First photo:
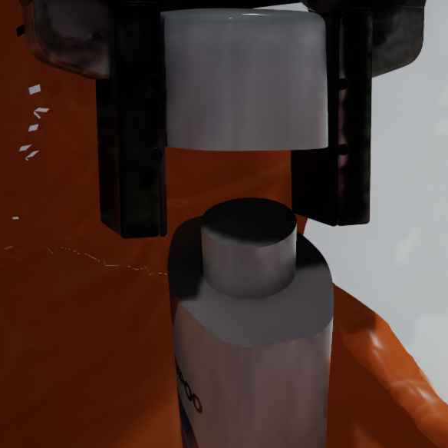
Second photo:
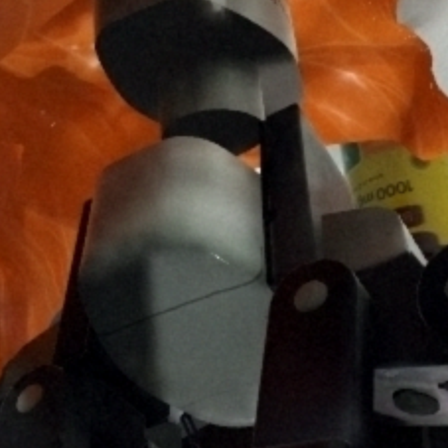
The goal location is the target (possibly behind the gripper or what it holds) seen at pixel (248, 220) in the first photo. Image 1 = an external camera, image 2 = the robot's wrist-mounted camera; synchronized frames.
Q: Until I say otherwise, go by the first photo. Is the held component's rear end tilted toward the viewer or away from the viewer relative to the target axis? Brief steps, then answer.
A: If it were straight, the held component would be seen about 62° from end-on
It's seen about 87° from end-on
Its rear end leans 87 - 62 = 25° away from the viewer, so its leading end points toward the viewer
Answer: Away

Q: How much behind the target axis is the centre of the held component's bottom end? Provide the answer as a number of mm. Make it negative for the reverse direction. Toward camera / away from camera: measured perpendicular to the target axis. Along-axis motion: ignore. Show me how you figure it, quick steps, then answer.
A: The first photo: leading end at (233, 143), target at (248, 220)
The second photo: leading end at (213, 245), target at (213, 137)
Let g be the gap along the axis, d the offset away from the first photo's camera, and s the offset to the right in the first photo
s ≈ -2.7 mm
In the first photo it looks 13.6 mm out along the axis: 0.84 g + 0.53 d = 13.6
In the second photo it looks 17.5 mm out along the axis: 0.87 g - 0.48 d - 0.09 s = 17.5
Solving: g = 18.1 mm, d = -3.1 mm
Answer: -3.1

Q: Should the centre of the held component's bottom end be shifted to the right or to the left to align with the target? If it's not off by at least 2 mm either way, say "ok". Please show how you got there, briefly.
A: Leading end at (233, 143), target at (248, 220)
Gap along the axis ≈ 18.1 mm
Pushed straight on, it lands at (234, 229)
Its miss has a component of 14.2 px to the left
Scale that way ≈ 5.36 px/mm
Offset = 14.2 / 5.36 = 2.6 mm
Answer: Right

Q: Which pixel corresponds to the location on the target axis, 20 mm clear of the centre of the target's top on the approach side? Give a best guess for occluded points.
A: (248, 125)

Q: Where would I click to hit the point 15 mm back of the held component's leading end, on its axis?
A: (231, 55)

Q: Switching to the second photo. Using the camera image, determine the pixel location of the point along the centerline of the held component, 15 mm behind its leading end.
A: (211, 315)

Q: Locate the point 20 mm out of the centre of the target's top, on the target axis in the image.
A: (225, 246)

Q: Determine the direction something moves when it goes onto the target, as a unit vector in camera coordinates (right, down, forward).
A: [-0.11, -0.91, 0.39]

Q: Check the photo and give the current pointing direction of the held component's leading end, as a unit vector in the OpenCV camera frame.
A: [-0.01, -0.68, 0.73]

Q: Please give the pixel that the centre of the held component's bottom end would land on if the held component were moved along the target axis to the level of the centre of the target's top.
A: (203, 148)

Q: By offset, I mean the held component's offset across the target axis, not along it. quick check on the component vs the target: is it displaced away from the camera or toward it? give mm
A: away from the camera, 3.6 mm

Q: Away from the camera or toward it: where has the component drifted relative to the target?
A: Away from it
